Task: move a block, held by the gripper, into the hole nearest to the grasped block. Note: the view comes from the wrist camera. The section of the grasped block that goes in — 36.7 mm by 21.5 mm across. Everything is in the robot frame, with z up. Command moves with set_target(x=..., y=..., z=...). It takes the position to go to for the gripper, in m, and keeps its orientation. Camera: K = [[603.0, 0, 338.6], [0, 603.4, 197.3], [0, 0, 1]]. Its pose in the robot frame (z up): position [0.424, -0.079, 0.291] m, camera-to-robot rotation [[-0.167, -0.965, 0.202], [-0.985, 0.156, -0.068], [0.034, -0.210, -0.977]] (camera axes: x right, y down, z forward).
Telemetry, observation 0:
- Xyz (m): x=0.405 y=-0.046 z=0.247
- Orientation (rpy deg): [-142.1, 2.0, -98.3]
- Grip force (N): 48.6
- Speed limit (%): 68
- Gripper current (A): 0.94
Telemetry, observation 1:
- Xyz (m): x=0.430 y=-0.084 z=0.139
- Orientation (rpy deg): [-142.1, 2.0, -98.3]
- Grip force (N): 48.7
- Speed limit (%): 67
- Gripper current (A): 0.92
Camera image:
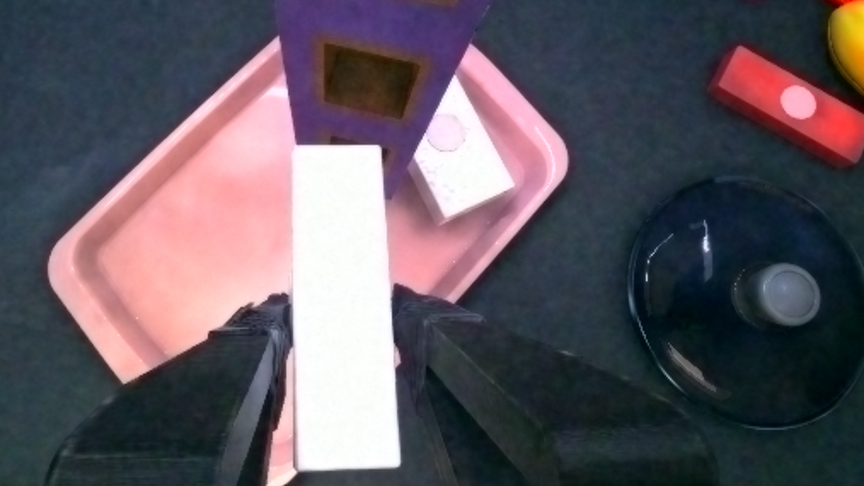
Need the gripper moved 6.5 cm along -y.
set_target(x=0.430, y=-0.149, z=0.139)
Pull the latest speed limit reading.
67%
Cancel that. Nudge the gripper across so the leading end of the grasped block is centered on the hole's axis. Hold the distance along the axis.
set_target(x=0.429, y=-0.087, z=0.137)
